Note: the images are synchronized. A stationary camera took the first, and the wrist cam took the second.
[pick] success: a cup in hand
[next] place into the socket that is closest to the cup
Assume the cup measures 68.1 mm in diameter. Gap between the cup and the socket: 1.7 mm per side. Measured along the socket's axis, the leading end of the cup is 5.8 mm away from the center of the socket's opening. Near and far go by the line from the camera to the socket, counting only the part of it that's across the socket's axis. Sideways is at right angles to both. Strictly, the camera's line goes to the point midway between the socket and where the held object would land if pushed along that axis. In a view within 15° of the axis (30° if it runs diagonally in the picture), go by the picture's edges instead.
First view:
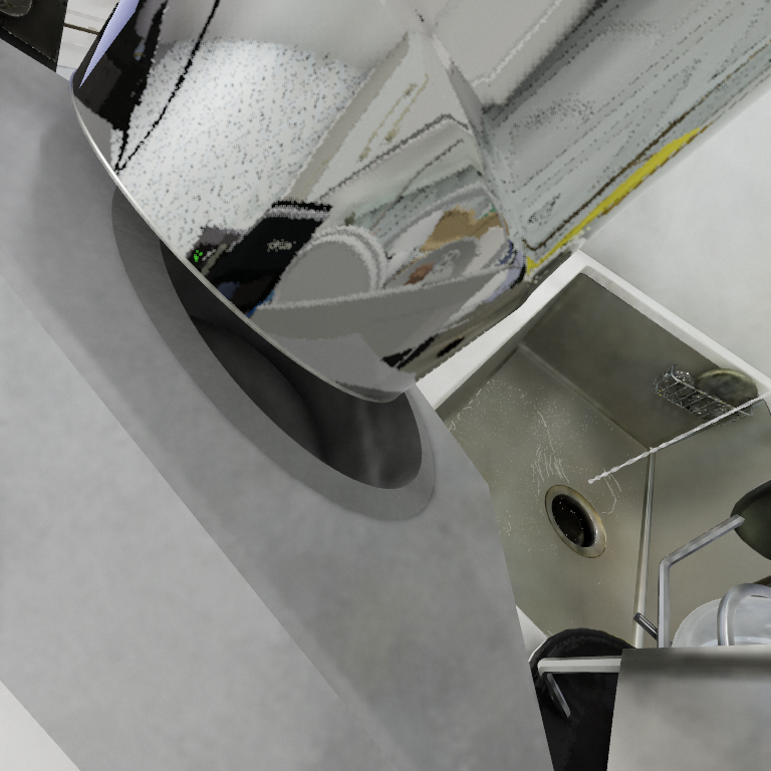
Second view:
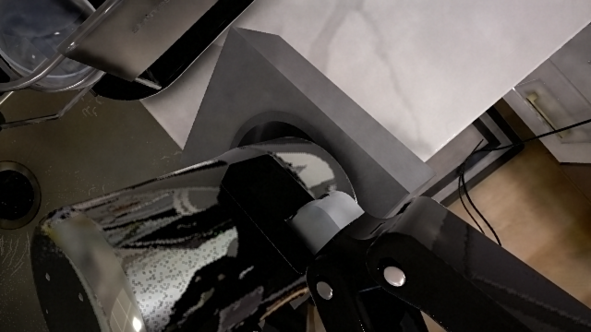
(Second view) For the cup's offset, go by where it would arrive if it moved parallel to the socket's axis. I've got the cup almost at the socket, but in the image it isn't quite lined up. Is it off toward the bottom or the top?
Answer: bottom
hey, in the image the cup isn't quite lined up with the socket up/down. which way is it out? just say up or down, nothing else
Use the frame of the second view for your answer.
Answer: down
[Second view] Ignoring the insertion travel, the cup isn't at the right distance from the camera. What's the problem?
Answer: It's too close to the camera.
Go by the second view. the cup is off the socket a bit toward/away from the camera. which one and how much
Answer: toward, 12 mm
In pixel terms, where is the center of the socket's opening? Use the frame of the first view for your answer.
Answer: (329, 339)
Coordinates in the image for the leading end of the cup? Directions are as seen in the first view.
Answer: (293, 262)
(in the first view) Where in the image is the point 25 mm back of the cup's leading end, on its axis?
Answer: (390, 166)
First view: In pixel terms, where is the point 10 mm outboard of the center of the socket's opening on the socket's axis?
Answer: (363, 312)
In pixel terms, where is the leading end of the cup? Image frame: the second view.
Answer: (295, 205)
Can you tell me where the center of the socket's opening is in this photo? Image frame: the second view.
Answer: (278, 189)
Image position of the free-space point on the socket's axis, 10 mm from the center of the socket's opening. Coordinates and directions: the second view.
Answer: (265, 193)
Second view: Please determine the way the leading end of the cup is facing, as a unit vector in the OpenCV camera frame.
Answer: [0.59, -0.20, 0.78]
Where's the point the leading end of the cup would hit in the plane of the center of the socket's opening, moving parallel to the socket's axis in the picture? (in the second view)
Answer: (302, 202)
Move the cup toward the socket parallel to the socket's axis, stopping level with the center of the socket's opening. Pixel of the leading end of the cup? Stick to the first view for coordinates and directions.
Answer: (273, 281)
